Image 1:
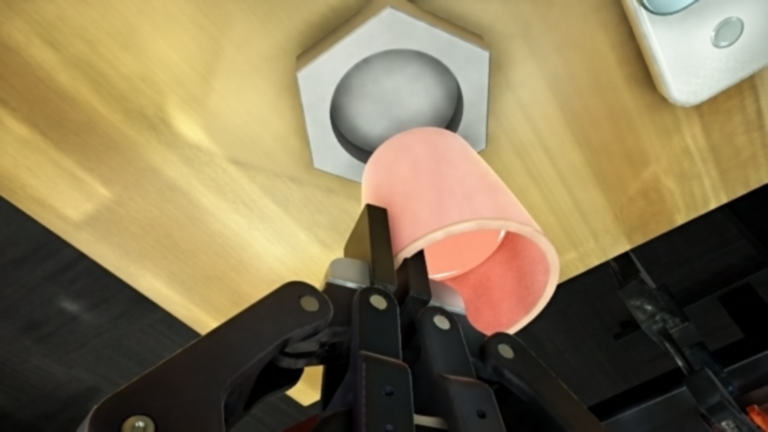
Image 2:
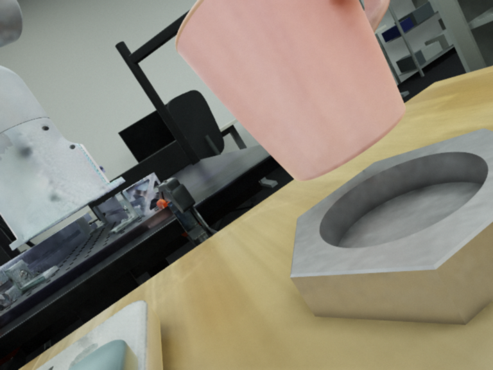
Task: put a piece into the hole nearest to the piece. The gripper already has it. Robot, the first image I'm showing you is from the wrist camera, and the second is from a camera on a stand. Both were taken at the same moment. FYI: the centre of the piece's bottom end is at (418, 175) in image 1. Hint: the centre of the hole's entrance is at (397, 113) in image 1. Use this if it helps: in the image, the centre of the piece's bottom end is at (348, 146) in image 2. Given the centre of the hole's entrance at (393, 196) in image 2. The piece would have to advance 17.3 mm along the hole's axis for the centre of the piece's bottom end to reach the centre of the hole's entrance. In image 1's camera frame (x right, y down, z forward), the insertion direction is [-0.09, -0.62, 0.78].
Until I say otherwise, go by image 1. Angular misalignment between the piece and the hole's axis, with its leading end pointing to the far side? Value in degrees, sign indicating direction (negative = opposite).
-3

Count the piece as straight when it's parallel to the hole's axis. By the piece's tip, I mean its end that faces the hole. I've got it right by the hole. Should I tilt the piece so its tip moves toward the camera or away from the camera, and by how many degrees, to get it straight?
Tip away from the camera, 3°

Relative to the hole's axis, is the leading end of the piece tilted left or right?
Left

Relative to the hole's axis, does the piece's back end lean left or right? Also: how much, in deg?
5° right

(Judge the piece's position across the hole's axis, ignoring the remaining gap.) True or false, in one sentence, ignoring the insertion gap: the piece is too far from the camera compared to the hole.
True, it is too far from the camera.

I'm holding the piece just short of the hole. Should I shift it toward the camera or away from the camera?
I should shift it toward the camera.
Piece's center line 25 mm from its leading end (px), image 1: (433, 214)
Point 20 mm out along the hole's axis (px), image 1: (402, 138)
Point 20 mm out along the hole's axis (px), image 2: (366, 144)
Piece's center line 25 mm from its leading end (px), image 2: (311, 92)
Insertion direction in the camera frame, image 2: [0.52, 0.83, 0.19]
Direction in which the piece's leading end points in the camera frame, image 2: [0.59, 0.80, 0.11]
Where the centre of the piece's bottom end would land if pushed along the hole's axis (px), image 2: (369, 184)
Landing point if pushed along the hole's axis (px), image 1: (412, 152)

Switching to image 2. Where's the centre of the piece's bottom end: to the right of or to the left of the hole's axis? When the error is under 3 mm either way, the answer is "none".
Left

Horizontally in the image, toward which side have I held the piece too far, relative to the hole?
The left.
